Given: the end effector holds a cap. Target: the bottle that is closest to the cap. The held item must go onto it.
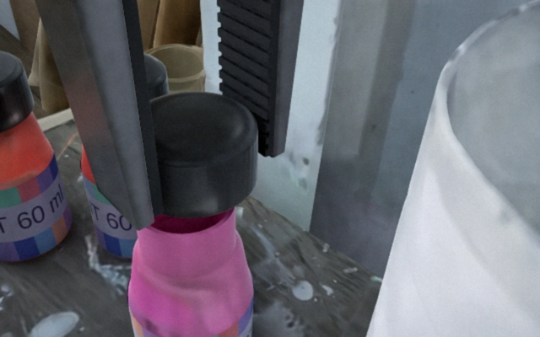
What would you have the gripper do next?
Move the cap 3 mm left and 6 mm to the near side. Then guide it straight on.
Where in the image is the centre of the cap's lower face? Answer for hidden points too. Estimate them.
(194, 174)
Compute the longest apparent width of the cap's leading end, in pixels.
128 px
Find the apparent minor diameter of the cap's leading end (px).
80 px
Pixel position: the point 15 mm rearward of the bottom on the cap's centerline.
(191, 130)
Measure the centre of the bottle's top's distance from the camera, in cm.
14.6 cm
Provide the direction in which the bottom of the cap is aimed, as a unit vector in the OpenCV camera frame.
[-0.04, 0.78, 0.62]
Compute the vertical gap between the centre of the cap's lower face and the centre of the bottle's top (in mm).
4 mm
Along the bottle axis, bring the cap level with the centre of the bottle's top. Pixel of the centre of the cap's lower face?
(194, 184)
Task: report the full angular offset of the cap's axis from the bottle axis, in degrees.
1 deg
